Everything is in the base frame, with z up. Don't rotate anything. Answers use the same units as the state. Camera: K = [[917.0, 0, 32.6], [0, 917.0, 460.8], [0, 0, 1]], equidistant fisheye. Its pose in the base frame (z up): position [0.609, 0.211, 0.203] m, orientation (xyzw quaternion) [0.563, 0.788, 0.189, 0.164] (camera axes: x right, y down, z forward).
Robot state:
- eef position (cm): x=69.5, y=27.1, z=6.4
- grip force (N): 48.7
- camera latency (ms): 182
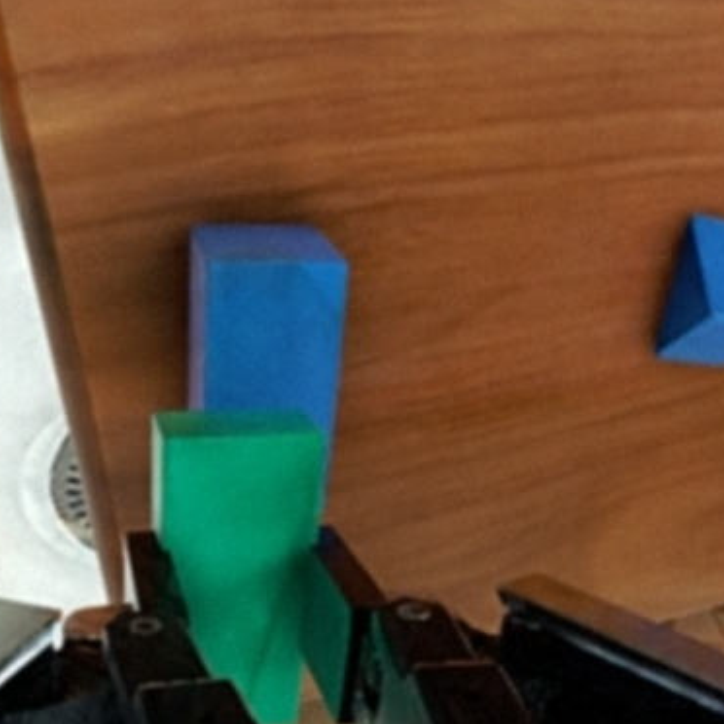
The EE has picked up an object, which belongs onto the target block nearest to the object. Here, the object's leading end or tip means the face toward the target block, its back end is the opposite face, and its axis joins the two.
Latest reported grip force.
48.7 N
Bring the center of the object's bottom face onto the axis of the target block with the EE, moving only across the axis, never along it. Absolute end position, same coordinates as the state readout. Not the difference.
x=67.1, y=27.6, z=6.4
